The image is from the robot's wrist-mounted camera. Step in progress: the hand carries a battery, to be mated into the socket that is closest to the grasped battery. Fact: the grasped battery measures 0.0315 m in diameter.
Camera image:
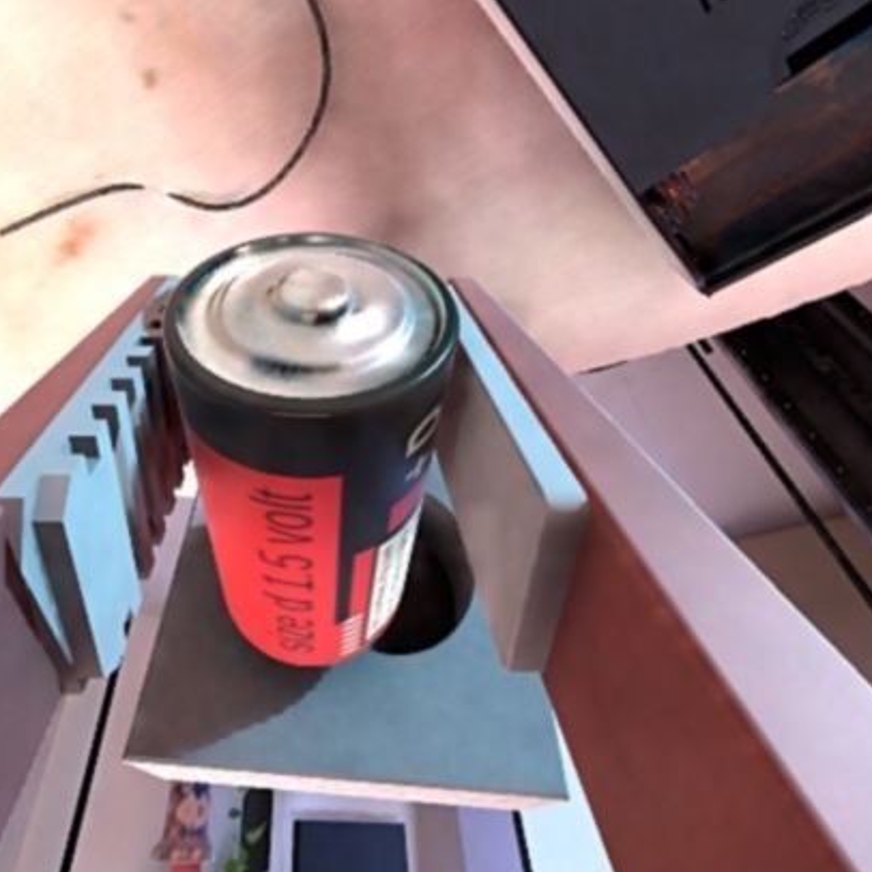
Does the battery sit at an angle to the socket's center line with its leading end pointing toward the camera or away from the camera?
Toward
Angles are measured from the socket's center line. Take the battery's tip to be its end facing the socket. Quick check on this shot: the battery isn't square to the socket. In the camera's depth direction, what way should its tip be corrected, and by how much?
Away from the camera, 6°
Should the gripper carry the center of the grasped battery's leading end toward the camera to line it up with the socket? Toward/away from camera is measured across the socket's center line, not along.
No
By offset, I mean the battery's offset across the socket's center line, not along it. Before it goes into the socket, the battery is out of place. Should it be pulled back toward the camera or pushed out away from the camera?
Pushed out
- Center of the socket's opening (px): (391, 557)
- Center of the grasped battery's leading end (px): (314, 563)
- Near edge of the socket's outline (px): (387, 654)
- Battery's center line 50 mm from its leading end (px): (312, 351)
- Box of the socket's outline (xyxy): [308, 481, 475, 654]
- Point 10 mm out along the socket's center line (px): (395, 535)
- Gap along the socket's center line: 9.5 mm
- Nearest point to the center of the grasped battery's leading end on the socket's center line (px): (395, 537)
